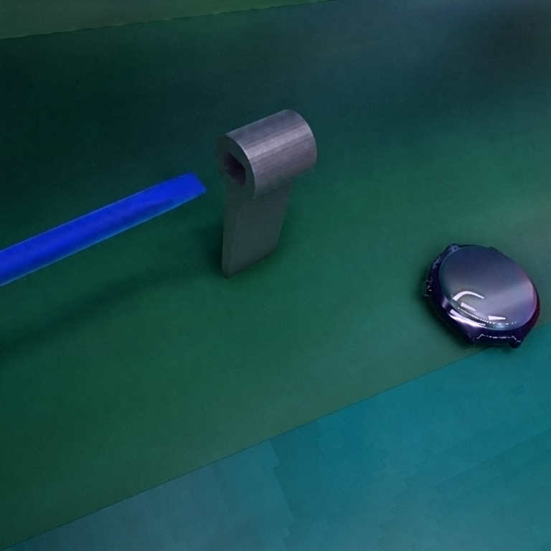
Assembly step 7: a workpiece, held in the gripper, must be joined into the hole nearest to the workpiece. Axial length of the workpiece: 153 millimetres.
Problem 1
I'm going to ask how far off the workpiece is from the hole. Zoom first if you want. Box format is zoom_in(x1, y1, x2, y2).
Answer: zoom_in(110, 80, 270, 240)
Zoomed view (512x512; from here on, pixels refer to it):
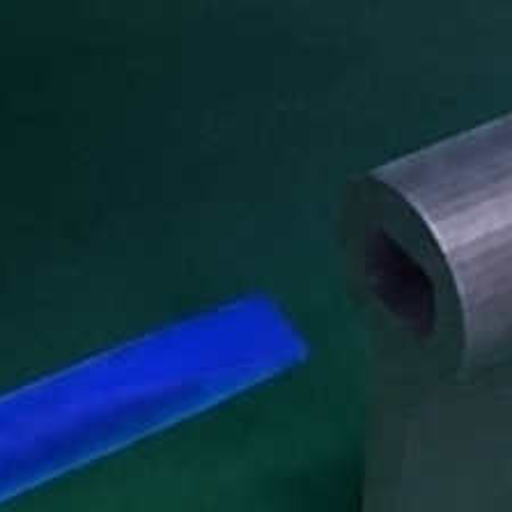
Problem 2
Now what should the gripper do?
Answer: It's lined up and straight, so push it straight in.
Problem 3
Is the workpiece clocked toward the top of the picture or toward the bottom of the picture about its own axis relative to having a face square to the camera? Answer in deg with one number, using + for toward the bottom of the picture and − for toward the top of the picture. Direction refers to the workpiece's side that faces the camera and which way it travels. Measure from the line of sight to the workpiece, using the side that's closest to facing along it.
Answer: -33.1
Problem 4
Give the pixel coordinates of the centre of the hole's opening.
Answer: (399, 282)
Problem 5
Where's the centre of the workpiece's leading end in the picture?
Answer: (286, 324)
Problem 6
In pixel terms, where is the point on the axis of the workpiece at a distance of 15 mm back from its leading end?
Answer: (153, 382)
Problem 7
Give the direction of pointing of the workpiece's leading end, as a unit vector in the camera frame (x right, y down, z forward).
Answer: [0.78, -0.44, 0.45]
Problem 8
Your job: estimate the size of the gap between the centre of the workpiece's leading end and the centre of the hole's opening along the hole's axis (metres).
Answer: 0.0131 m
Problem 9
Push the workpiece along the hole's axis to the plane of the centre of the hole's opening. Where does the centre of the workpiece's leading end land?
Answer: (395, 276)
